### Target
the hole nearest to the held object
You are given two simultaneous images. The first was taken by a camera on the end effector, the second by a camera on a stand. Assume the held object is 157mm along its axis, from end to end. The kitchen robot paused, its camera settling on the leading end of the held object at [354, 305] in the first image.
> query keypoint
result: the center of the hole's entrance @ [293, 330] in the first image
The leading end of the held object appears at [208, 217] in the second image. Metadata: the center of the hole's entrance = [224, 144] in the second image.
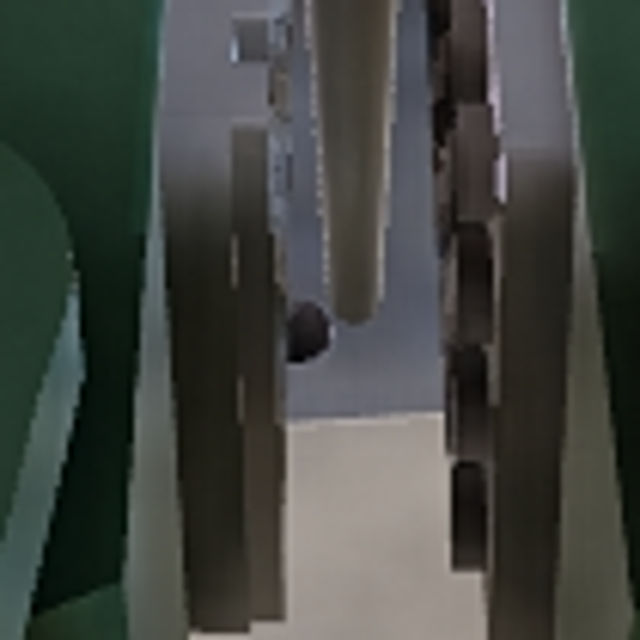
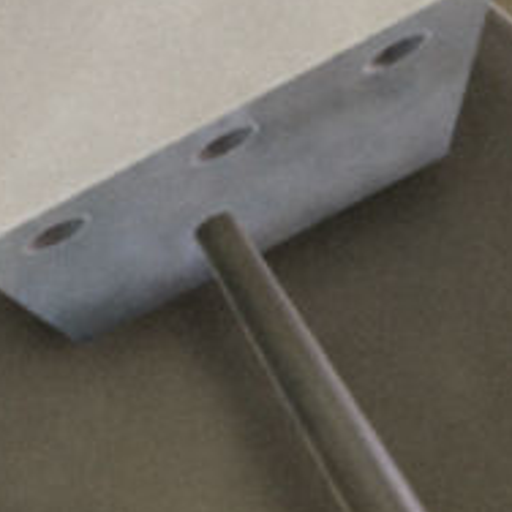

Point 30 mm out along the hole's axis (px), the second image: [391, 456]
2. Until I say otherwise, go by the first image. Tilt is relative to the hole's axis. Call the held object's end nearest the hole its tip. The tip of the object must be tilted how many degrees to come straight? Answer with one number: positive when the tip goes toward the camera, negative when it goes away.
+10°
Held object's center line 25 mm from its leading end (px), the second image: [360, 471]
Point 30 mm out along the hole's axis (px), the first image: [295, 37]
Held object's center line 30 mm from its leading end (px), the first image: [352, 67]
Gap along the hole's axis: 6 mm
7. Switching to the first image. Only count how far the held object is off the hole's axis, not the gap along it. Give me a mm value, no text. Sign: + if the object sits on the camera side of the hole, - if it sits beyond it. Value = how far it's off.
2
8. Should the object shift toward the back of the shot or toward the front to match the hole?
Toward the back
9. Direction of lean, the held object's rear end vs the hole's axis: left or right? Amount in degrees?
Left, 1°
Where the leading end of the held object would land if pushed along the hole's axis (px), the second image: [178, 159]
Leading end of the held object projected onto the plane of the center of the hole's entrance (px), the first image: [353, 357]
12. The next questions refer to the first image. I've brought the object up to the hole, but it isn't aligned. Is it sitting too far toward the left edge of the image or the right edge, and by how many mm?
The right edge, 4 mm
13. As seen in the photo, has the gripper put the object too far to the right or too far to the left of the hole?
It has put it too far to the right.
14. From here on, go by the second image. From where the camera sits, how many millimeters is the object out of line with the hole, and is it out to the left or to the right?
4 mm, to the left
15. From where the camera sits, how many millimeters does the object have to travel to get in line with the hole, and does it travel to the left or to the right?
4 mm, to the right
